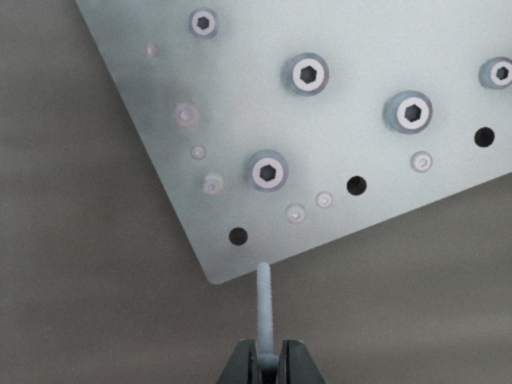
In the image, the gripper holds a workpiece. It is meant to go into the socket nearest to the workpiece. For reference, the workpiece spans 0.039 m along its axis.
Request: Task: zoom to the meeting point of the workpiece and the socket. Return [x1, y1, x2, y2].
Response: [180, 210, 350, 380]
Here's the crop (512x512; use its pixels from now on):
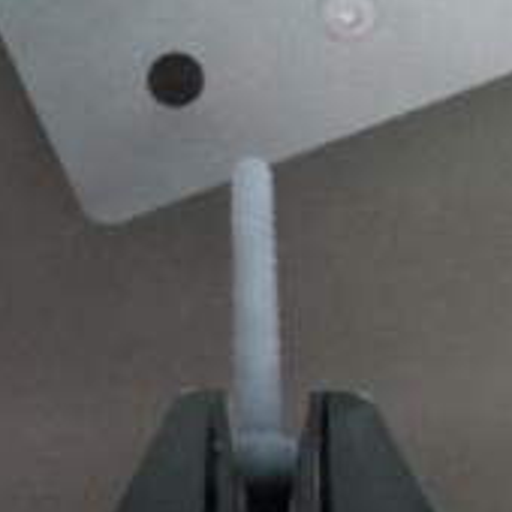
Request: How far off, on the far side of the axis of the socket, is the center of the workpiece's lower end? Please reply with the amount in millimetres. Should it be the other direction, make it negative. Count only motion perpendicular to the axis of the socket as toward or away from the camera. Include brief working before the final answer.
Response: Leading end at [251, 170], socket at [175, 80]
Gap along the axis ≈ 27.5 mm
Pushed straight in, it lands at [243, 71]
Its miss has a component of 7.8 px toward the camera
Scale that way ≈ 9.22 px/mm
Offset = 7.8 / 9.22 = 0.8 mm
Final answer: -0.8
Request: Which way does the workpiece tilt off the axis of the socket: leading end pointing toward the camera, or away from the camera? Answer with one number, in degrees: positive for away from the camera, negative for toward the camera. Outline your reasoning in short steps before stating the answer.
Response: Leading end at [251, 170]
30 mm back along its center line: [258, 425]
If it were straight, that would be at [264, 338]
The difference has a component of 92.9 px away from the camera
At about 13.52 px/mm, that's 92.9 / 13.52 = 6.9 mm
Its rear end leans asin(6.9 / 30) = 13° that way, so its leading end points toward the camera
Final answer: -13
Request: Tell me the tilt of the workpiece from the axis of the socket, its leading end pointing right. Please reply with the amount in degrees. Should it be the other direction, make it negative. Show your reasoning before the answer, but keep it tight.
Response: Leading end at [251, 170]
30 mm back along its center line: [258, 425]
If it were straight, that would be at [264, 338]
The difference has a component of 4.6 px left
At about 14.88 px/mm, that's 4.6 / 14.88 = 0.3 mm
Its rear end leans asin(0.3 / 30) = 1° that way, so its leading end points right
Final answer: 1
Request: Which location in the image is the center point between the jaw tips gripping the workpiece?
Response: [261, 477]
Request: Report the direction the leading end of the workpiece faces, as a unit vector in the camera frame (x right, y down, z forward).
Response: [0.00, -0.44, 0.90]
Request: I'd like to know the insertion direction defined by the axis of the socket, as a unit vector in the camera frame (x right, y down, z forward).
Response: [-0.01, -0.23, 0.97]
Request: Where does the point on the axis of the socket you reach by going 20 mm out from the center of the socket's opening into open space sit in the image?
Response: [170, 149]
